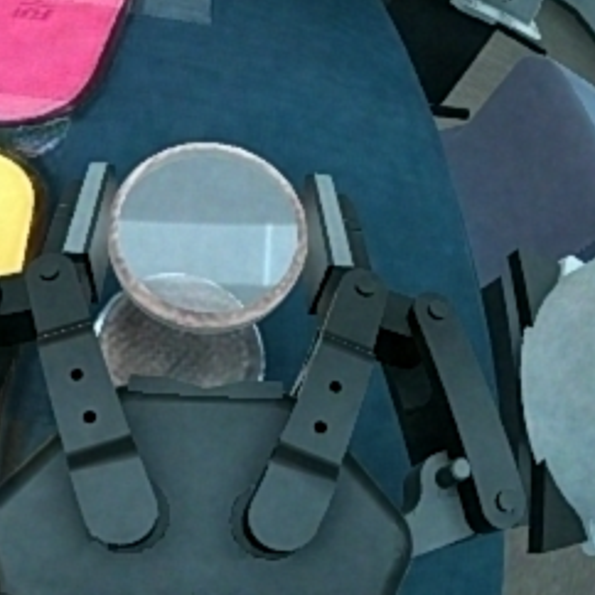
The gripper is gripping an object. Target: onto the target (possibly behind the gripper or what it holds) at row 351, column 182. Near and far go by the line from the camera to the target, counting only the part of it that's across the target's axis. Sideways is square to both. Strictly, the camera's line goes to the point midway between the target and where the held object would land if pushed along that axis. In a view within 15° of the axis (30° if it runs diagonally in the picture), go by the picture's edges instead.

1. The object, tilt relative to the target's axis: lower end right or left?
Right

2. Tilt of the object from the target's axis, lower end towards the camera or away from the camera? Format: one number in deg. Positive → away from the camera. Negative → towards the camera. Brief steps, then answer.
Lower end at (206, 238)
10 mm back along its center line: (208, 224)
If it were straight, that would be at (214, 221)
The difference has a component of 5.1 px towards the camera
At about 2.85 px/mm, that's 5.1 / 2.85 = 1.8 mm
Its rear end leans asin(1.8 / 10) = 10° that way, so its lower end points away from the camera
Answer: 10

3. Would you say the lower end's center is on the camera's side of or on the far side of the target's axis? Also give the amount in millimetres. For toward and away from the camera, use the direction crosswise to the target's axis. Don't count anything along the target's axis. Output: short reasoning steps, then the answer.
Lower end at (206, 238), target at (182, 351)
Gap along the axis ≈ 18.2 mm
Pushed straight on, it lands at (194, 264)
Its miss has a component of 81.4 px away from the camera
Scale that way ≈ 2.79 px/mm
Offset = 81.4 / 2.79 = 29.2 mm
Answer: Far side, 29.2 mm

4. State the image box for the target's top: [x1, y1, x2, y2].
[96, 274, 262, 435]

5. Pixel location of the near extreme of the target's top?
(140, 424)

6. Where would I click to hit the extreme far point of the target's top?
(217, 285)

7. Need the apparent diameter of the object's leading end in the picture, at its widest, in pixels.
191 px

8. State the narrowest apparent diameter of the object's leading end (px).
176 px

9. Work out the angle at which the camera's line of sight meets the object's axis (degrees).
24°

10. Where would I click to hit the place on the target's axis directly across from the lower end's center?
(194, 333)
